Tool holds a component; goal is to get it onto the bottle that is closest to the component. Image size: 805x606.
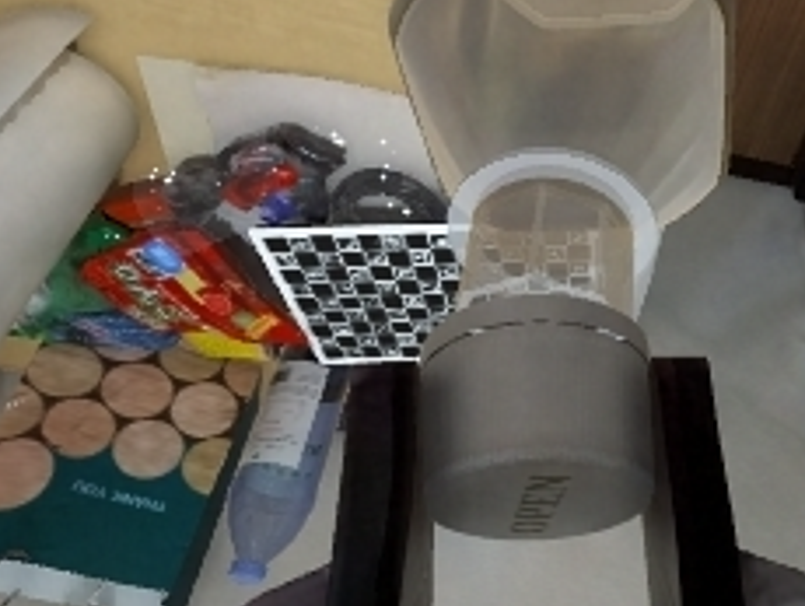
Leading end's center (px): x=536, y=359
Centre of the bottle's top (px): x=539, y=337
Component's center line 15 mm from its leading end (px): x=538, y=460
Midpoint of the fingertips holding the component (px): x=536, y=392
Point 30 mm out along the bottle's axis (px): x=513, y=539
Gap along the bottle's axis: 3.7 mm
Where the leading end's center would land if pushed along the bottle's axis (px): x=539, y=338
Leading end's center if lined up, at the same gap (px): x=537, y=358
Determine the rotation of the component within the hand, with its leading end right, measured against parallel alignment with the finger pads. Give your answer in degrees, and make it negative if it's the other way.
0
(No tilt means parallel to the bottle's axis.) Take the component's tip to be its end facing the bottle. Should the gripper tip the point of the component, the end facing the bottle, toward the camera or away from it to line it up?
Away from it
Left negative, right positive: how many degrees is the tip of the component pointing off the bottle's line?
-7°
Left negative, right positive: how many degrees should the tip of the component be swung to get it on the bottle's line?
7°
